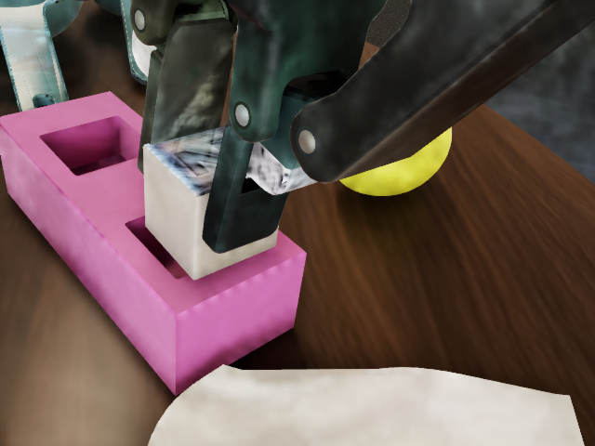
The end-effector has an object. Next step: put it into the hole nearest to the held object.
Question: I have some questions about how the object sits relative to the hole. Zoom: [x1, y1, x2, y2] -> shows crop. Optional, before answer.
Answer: [20, 60, 320, 360]
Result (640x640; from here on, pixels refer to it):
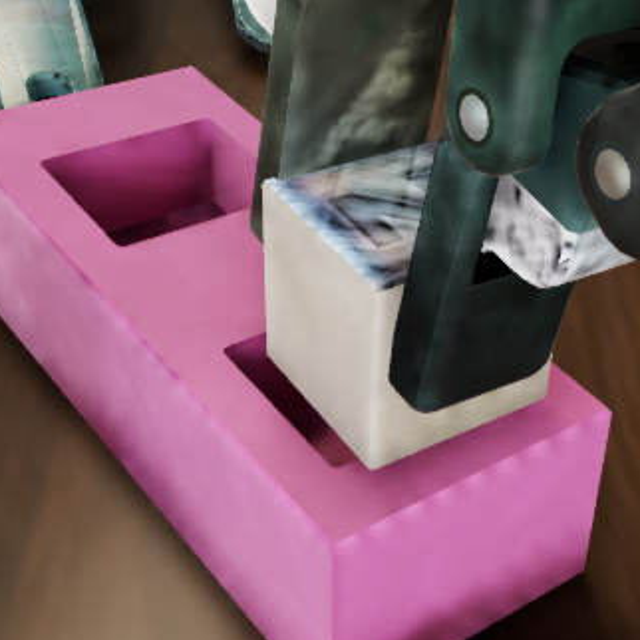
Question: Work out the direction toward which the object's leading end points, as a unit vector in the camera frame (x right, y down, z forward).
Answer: [-0.14, 0.78, 0.61]
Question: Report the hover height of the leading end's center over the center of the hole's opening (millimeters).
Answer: 1
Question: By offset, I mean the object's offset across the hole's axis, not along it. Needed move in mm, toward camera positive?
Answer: -3 mm
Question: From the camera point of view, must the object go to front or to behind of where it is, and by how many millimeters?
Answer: To behind, 3 mm
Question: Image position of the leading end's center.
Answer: [406, 378]
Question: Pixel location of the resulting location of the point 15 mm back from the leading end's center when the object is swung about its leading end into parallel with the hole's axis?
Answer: [411, 288]
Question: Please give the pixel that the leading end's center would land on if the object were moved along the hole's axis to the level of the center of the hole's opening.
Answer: [406, 382]
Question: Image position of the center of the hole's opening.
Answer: [370, 367]
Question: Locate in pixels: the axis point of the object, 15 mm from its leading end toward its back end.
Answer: [413, 288]
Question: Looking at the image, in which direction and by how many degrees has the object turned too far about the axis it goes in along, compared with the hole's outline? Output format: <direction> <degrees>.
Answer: clockwise 2.1
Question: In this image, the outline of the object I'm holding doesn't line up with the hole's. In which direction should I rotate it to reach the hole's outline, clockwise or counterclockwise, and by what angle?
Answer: Counterclockwise, 2.1°.
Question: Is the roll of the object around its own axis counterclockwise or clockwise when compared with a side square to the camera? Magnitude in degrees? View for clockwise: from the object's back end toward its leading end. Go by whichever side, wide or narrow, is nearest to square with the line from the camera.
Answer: 35.9° counterclockwise
